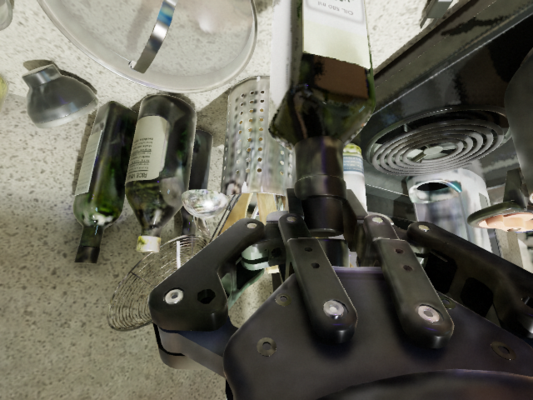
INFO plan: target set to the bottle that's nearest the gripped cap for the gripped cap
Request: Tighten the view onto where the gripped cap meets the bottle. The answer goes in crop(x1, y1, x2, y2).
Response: crop(270, 190, 370, 290)
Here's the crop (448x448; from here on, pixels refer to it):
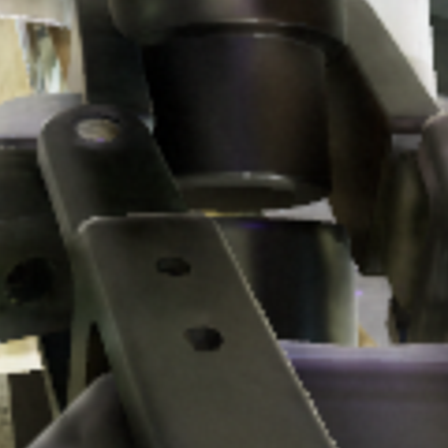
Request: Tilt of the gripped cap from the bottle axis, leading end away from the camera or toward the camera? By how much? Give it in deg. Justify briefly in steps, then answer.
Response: If it were straight, the gripped cap would be seen about 81° from end-on
It's seen about 85° from end-on
Its back end leans 85 - 81 = 4° away from the camera, so its leading end points toward the camera
Answer: toward, 4°
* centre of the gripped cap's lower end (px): (230, 226)
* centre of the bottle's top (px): (230, 196)
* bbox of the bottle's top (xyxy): [132, 177, 332, 213]
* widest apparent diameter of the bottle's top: 199 px
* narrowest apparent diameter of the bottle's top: 36 px
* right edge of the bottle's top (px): (333, 195)
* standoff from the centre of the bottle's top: 3.0 mm
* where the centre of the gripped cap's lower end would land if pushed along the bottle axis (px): (229, 203)
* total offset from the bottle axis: 4.5 mm
